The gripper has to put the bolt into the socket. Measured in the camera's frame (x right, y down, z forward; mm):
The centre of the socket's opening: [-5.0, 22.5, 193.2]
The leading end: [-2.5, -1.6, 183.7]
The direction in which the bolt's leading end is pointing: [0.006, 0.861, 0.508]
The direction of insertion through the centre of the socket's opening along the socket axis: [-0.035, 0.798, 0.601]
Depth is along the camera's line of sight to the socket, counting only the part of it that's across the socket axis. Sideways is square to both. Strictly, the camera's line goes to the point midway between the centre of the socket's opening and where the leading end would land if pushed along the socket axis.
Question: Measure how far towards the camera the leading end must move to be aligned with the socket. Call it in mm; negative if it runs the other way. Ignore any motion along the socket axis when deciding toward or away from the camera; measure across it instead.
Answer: 7.0
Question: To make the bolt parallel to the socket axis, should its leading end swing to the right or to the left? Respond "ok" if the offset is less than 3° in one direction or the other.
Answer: ok
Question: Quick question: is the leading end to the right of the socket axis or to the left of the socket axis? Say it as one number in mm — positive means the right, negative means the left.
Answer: 1.6
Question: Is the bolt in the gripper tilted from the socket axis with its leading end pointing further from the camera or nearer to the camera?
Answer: nearer
